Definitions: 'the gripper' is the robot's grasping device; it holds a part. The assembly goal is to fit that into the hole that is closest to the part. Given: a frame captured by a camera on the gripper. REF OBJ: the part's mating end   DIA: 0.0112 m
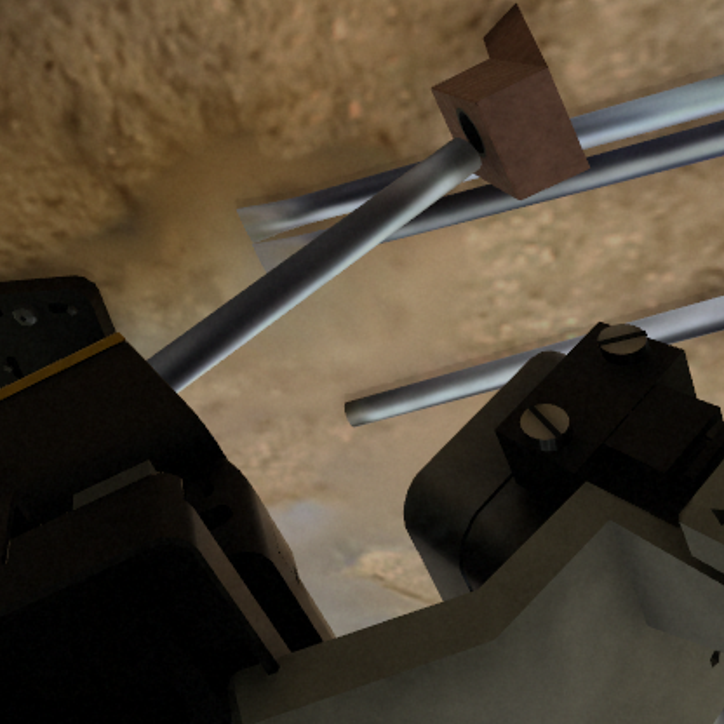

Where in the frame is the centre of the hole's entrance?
(471, 132)

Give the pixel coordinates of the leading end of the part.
(465, 154)

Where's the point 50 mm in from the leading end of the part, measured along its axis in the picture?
(331, 252)

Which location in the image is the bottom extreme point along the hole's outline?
(482, 153)

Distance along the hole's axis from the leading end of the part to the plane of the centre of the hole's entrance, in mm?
4 mm

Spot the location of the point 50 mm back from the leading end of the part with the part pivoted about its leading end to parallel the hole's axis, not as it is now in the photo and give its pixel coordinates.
(307, 229)

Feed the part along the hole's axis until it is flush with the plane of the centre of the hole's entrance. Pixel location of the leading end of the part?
(479, 147)

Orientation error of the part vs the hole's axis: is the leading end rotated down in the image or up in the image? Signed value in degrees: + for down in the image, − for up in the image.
-9

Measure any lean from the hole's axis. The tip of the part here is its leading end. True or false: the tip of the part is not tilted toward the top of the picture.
False

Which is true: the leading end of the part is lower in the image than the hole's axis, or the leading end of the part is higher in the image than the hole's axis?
Lower

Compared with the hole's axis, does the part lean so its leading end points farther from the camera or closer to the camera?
Farther

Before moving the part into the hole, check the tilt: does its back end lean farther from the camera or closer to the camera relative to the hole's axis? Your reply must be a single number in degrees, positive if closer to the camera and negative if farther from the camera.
19

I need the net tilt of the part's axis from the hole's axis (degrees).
21°
